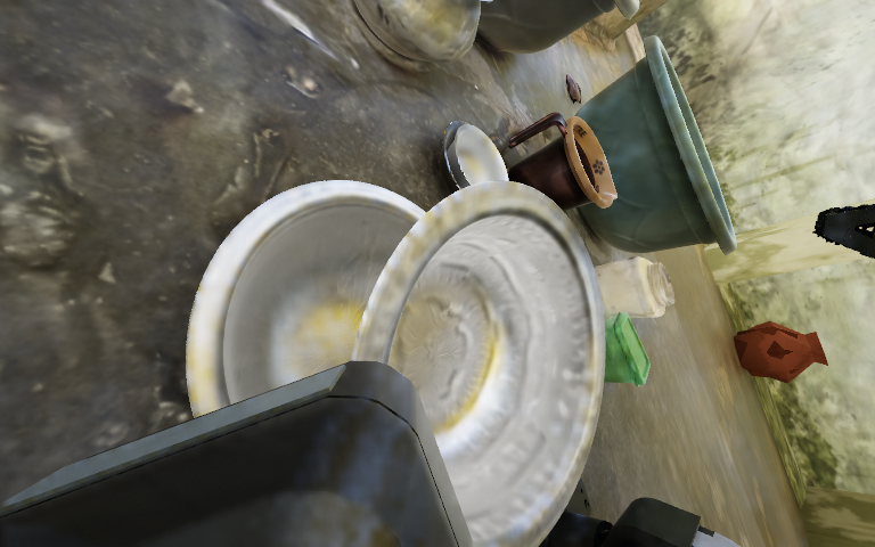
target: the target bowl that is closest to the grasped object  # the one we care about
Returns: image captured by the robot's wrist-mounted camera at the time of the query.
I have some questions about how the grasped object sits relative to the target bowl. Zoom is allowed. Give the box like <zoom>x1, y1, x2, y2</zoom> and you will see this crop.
<zoom>80, 7, 620, 547</zoom>
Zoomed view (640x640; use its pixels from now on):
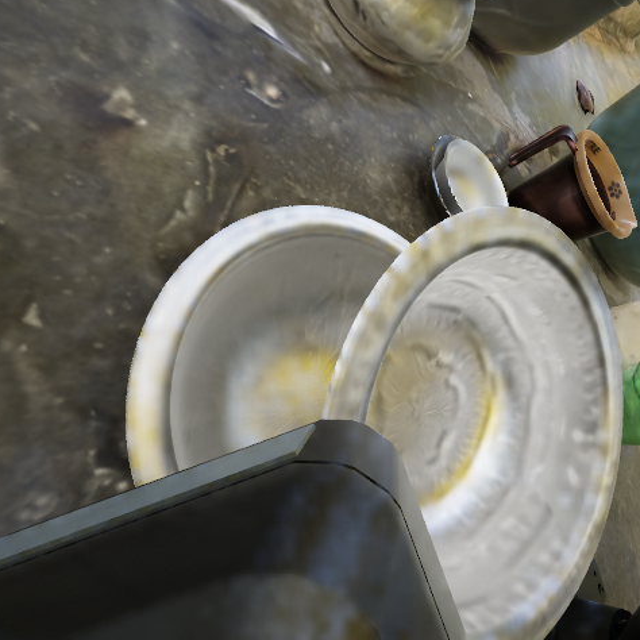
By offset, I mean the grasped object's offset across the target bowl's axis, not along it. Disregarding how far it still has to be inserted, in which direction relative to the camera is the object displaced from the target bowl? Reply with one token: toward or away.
away
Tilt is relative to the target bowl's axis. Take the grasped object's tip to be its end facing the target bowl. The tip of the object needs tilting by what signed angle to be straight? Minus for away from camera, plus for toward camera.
+4.7°
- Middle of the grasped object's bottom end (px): [420, 408]
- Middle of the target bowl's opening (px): [370, 390]
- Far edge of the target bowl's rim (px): [478, 375]
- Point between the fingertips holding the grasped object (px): [358, 512]
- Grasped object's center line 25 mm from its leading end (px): [455, 416]
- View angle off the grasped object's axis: 41.7°
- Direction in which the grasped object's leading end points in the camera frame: [-0.65, 0.02, 0.76]
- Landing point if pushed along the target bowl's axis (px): [381, 413]
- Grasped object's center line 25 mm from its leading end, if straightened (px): [456, 403]
